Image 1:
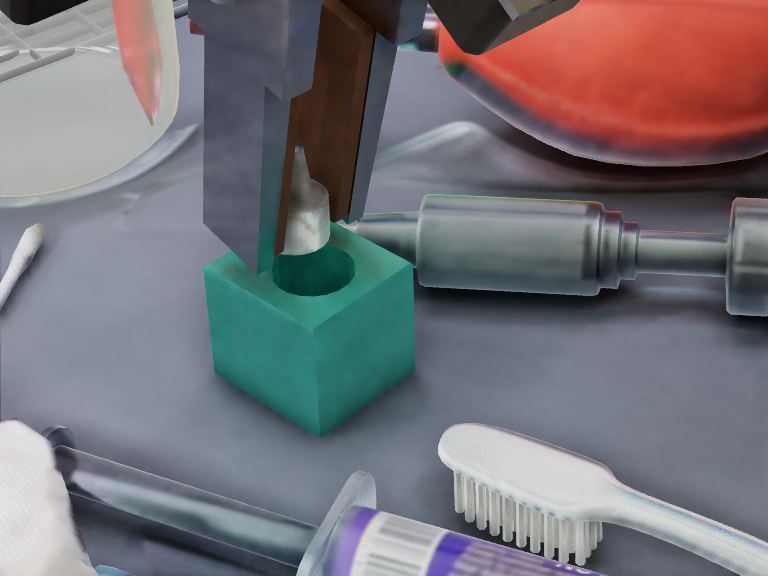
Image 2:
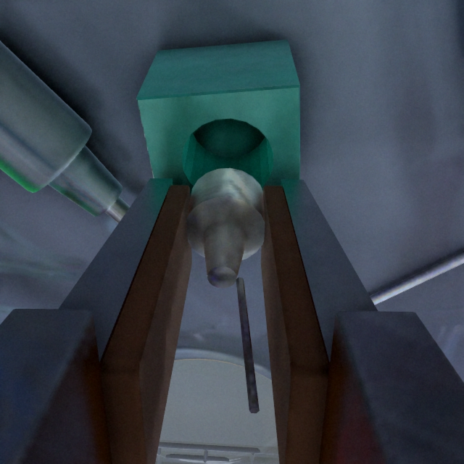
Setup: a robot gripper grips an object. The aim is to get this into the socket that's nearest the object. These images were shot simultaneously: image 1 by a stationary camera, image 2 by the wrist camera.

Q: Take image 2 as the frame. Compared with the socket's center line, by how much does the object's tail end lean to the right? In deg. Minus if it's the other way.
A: -1
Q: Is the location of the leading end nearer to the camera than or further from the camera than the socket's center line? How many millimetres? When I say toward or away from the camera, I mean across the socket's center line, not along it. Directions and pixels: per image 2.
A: Further, 4 mm
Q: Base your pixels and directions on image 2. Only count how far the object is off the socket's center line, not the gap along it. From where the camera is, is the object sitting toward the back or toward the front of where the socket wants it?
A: back
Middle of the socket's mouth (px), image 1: x=312, y=269
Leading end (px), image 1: x=295, y=235
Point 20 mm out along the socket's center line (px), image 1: x=307, y=182
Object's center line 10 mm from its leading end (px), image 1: x=293, y=191
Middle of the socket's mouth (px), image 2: x=227, y=161
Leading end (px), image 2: x=227, y=200
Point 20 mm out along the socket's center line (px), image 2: x=224, y=228
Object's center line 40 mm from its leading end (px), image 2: x=212, y=403
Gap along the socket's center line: 6 mm
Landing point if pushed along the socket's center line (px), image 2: x=228, y=183
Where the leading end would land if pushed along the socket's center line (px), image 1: x=297, y=259
